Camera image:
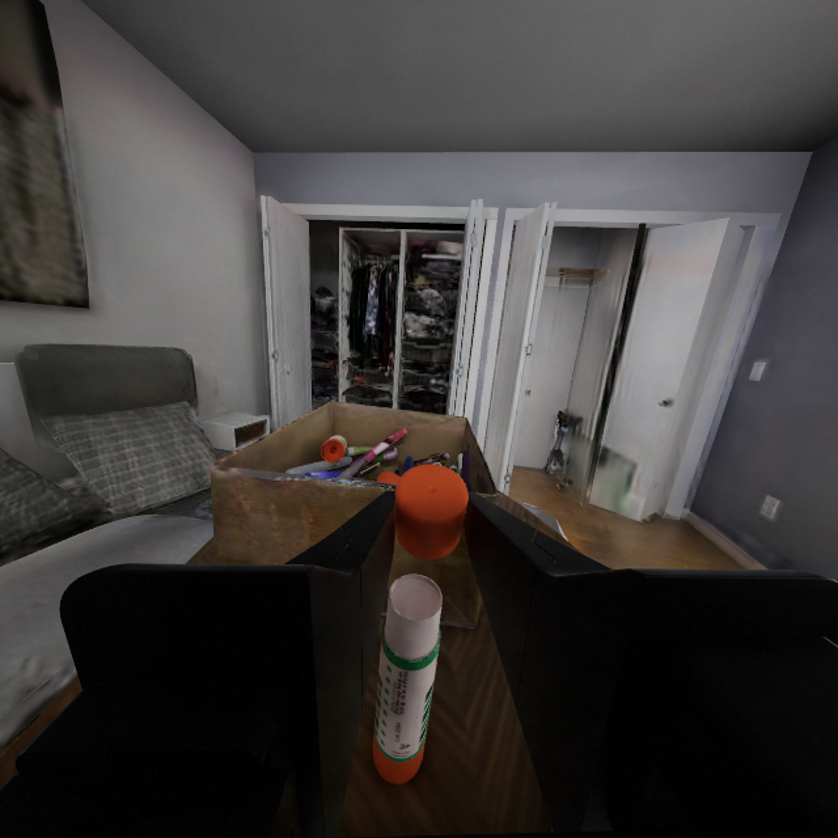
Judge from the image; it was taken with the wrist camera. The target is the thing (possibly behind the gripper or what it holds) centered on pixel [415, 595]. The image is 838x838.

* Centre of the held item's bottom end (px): [428, 527]
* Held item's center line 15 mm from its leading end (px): [430, 503]
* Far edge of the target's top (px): [418, 574]
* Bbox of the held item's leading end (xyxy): [395, 500, 460, 559]
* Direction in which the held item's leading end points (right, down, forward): [-0.04, 0.80, 0.60]
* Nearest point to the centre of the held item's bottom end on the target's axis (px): [423, 527]
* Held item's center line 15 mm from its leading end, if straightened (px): [432, 493]
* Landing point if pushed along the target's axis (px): [419, 595]
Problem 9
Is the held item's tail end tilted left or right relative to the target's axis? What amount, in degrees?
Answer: Left, 1°
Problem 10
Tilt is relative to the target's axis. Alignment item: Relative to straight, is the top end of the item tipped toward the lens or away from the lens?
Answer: The top end is tipped 22° toward the lens.
